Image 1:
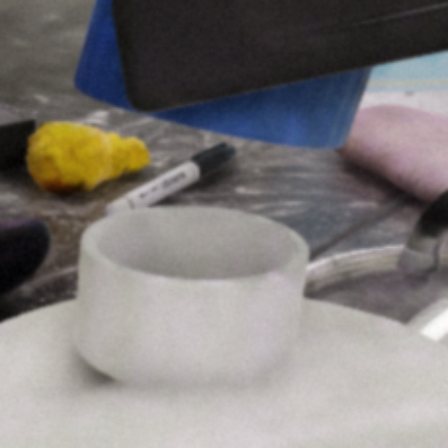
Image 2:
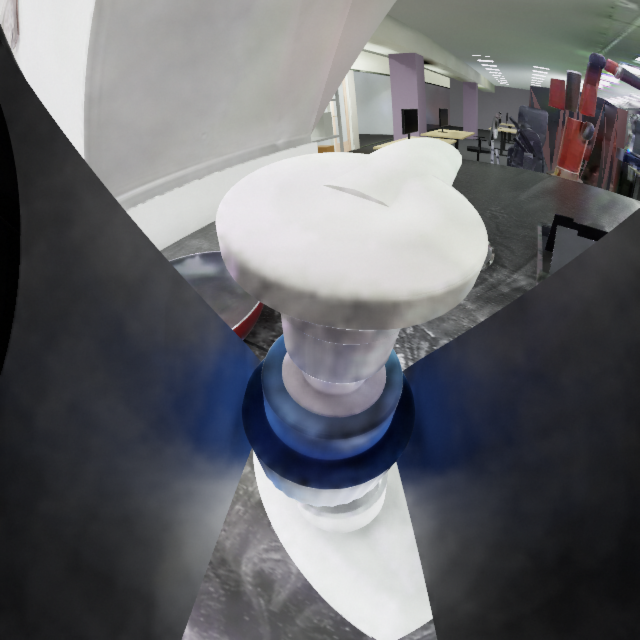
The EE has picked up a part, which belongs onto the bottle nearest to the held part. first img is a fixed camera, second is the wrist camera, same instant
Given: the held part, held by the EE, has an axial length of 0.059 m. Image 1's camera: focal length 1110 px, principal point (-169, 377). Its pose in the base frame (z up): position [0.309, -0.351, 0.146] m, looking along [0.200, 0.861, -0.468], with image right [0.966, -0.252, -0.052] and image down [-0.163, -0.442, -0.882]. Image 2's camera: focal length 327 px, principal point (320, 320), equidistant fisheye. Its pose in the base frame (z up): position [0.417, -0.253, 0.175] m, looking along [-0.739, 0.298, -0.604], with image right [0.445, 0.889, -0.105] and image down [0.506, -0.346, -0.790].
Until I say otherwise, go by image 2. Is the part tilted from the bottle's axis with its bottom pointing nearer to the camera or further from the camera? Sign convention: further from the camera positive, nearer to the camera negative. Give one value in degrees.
+13
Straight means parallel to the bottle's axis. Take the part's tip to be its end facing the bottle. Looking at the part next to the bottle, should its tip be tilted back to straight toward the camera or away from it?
Its tip should be tilted back toward the camera.
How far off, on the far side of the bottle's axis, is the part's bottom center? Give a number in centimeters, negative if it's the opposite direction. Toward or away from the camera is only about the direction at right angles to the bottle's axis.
+0.1
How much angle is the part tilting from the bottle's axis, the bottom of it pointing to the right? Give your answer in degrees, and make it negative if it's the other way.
-6
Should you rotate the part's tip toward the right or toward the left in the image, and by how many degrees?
Toward the right, 6°
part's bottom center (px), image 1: (204, 115)
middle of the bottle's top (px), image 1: (192, 241)
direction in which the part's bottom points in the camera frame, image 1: [-0.18, 0.91, 0.38]
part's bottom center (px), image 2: (325, 441)
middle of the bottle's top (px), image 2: (337, 472)
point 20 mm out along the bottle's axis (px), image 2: (331, 432)
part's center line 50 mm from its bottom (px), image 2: (348, 266)
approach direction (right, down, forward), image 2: [0.10, 0.79, 0.60]
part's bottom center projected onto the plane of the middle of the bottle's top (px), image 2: (330, 471)
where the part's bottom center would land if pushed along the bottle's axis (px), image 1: (190, 246)
